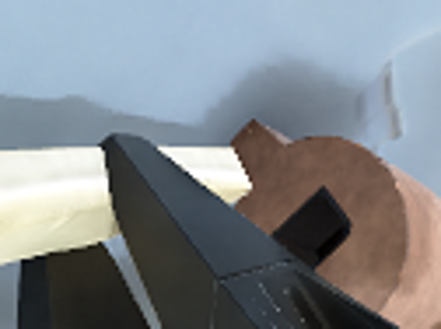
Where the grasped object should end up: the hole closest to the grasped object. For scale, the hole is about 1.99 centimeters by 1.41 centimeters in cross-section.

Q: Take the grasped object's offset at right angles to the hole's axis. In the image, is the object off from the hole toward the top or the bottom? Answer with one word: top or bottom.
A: top
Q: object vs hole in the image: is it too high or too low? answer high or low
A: high
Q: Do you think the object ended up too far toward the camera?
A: No
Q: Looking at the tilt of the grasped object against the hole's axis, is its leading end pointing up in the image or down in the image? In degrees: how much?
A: up, 12.7°
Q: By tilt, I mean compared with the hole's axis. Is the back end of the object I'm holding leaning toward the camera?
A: Yes.
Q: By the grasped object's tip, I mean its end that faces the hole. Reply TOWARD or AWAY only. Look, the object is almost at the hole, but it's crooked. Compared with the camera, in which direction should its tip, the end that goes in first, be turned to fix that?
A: TOWARD
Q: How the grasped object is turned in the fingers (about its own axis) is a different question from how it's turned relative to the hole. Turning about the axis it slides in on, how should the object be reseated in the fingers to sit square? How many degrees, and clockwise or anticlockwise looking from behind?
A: 6.7 degrees anticlockwise
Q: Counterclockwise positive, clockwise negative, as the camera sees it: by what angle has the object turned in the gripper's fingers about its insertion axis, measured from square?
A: -6.7°
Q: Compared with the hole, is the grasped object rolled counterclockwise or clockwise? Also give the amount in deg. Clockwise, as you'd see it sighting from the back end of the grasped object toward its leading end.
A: clockwise, 11.7°
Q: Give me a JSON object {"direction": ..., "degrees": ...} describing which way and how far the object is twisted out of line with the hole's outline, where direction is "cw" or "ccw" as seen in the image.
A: {"direction": "cw", "degrees": 11.7}
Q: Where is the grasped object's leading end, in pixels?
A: [219, 184]
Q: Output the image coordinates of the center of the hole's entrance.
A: [310, 234]
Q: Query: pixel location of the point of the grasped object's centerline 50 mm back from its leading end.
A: [99, 201]
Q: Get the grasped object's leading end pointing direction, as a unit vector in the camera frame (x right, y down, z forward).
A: [0.42, 0.13, 0.90]
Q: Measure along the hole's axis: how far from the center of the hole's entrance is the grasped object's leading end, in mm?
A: 36 mm
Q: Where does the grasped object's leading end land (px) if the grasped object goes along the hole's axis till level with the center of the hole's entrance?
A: [295, 215]
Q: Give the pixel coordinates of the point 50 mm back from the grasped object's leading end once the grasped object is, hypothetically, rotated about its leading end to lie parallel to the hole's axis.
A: [64, 120]
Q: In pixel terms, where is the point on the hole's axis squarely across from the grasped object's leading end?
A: [234, 205]
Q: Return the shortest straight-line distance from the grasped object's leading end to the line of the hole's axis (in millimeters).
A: 7 mm
